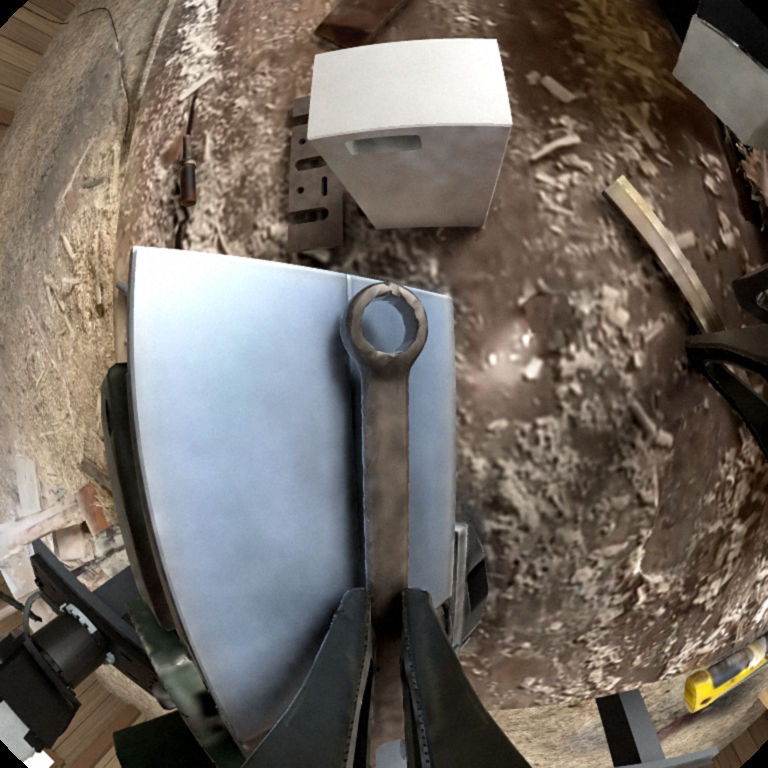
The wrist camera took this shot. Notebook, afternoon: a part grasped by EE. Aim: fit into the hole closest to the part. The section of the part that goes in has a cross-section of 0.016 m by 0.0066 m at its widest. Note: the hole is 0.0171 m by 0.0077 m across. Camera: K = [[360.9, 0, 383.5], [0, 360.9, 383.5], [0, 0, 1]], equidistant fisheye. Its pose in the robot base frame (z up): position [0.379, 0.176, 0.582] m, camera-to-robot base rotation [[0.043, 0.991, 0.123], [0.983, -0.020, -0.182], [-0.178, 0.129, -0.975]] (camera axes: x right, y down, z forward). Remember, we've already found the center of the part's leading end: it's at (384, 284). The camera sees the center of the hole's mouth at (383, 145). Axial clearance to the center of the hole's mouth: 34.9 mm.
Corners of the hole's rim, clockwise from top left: (343, 141), (419, 133), (422, 150), (352, 156)
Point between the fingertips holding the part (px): (387, 604)
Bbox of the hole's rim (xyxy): [343, 133, 422, 156]
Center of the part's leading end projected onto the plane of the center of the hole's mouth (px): (383, 126)
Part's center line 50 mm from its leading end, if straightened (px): (386, 529)

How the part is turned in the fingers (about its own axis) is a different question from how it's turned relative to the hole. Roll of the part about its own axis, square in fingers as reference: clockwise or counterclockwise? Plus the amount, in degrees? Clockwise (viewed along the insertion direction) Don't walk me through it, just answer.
Clockwise, 22°

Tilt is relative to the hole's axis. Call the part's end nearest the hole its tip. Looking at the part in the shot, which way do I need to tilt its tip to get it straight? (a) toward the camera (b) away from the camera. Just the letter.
a

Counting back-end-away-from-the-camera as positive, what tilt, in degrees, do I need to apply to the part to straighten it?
7 degrees

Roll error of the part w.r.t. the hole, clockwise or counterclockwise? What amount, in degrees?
Clockwise, 32°

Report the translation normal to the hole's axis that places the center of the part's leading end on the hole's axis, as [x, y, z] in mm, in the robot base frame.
[-0.1, -1.5, -8.1]

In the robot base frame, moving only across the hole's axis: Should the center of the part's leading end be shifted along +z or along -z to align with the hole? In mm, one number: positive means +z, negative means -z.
-8.1

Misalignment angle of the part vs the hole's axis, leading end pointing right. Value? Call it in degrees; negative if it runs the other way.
1

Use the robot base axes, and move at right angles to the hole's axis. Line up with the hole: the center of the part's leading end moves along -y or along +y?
-y

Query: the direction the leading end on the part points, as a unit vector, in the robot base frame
[-0.99, 0.03, -0.12]

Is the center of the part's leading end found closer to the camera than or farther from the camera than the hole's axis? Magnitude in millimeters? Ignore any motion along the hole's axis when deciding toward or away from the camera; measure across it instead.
Closer, 8.2 mm
